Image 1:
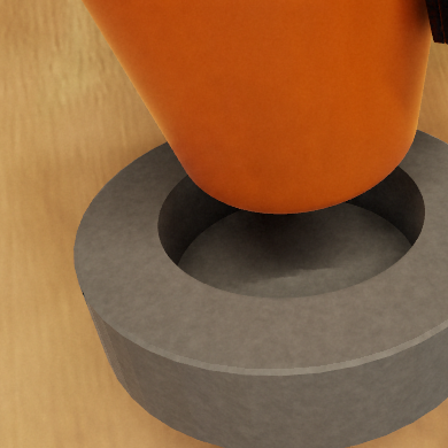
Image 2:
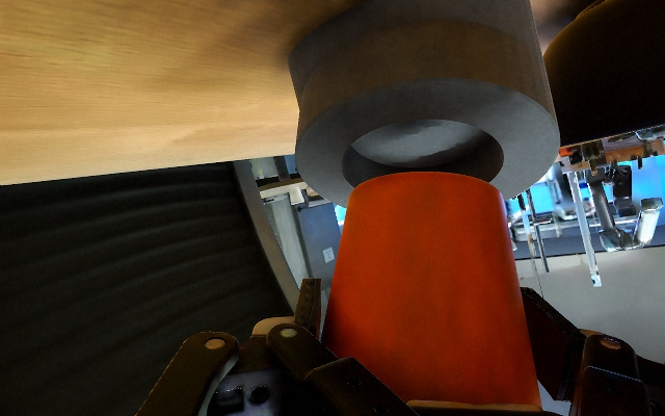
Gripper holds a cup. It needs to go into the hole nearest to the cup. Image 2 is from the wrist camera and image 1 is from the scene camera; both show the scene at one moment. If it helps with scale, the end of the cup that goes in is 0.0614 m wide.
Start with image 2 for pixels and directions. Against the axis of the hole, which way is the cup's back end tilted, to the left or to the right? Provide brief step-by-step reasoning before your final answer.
Leading end at [423, 192]
50 mm back along its center line: [421, 327]
If it were straight, that would be at [428, 325]
The difference has a component of 7.3 px to the left
At about 2.98 px/mm, that's 7.3 / 2.98 = 2.4 mm
Its back end leans asin(2.4 / 50) = 3° that way, so its leading end points to the right
=> left

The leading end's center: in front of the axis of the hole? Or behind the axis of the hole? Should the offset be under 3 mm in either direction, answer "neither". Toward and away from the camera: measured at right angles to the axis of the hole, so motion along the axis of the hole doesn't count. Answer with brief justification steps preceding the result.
Image 2: leading end at [423, 192], hole at [419, 168]
Image 1: leading end at [299, 136], hole at [291, 205]
Let g be the gap along the axis, d the offset away from image 2's camera, and s the offset to the right in image 2
s ≈ 1.0 mm
In image 2 it looks 9.2 mm out along the axis: 0.86 g + 0.52 d = 9.2
In image 1 it looks 16.7 mm out along the axis: 0.82 g - 0.55 d - 0.16 s = 16.7
Solving: g = 15.4 mm, d = -7.7 mm
=> in front

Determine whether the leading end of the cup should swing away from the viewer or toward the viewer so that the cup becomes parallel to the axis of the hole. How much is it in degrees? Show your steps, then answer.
If it were straight, the cup would be seen about 62° from end-on
It's seen about 73° from end-on
Its back end leans 73 - 62 = 11° away from the viewer, so its leading end points toward the viewer
=> 11° away

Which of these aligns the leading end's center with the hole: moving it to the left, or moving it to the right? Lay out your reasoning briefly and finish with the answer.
Leading end at [423, 192], hole at [419, 168]
Gap along the axis ≈ 15.4 mm
Pushed straight in, it lands at [421, 158]
Its miss has a component of 2.6 px to the right
Scale that way ≈ 2.5 px/mm
Offset = 2.6 / 2.5 = 1.0 mm
=> left
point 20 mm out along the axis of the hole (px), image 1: [285, 134]
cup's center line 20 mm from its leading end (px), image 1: [285, 65]
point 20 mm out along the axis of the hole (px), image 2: [421, 212]
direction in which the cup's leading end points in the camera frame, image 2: [0.07, -0.97, 0.24]
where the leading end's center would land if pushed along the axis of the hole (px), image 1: [302, 188]

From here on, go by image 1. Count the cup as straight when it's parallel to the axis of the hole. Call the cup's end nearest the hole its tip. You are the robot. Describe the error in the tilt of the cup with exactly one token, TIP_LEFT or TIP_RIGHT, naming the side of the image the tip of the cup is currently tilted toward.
TIP_RIGHT

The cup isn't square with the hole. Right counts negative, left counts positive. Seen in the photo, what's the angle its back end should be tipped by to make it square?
-6°
